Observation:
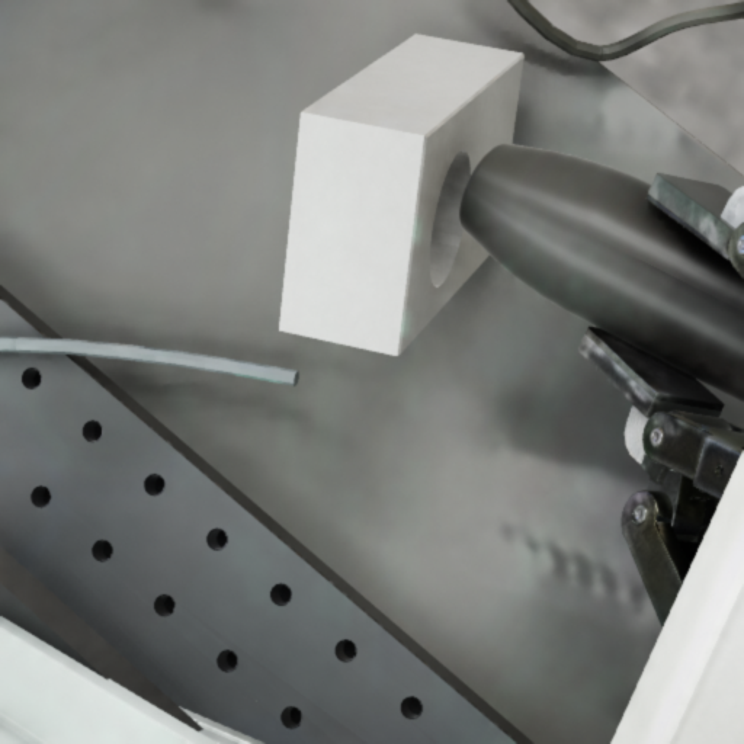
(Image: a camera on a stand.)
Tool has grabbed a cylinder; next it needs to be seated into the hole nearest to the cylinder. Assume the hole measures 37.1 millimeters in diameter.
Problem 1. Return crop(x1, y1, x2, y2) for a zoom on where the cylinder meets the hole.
crop(284, 0, 744, 460)
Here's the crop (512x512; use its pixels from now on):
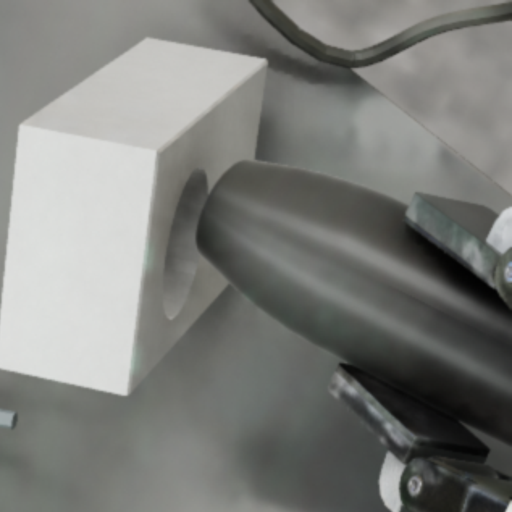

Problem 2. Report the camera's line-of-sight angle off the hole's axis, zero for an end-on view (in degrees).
77°

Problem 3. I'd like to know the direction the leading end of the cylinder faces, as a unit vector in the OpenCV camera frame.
[-0.83, -0.45, 0.33]

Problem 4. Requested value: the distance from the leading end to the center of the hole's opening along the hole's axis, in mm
7.4 mm

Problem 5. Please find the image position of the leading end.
(219, 205)

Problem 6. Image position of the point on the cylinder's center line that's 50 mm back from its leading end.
(404, 296)

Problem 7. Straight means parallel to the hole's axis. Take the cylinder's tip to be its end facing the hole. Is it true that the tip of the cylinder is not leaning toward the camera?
Yes

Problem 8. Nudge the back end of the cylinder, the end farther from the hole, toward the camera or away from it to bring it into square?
Away from it

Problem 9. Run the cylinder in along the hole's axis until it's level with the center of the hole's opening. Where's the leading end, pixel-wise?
(189, 199)

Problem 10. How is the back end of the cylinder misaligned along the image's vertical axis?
Tilted down

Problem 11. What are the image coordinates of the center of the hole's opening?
(185, 243)

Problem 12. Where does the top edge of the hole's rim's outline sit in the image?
(201, 166)

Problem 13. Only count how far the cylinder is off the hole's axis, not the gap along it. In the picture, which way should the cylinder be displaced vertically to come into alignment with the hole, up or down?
Down

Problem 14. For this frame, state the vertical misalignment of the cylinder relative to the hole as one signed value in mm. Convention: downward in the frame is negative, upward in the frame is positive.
+10.4 mm

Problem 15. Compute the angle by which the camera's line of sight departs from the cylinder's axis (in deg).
71°

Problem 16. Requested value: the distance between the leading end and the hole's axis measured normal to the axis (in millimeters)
11.5 mm
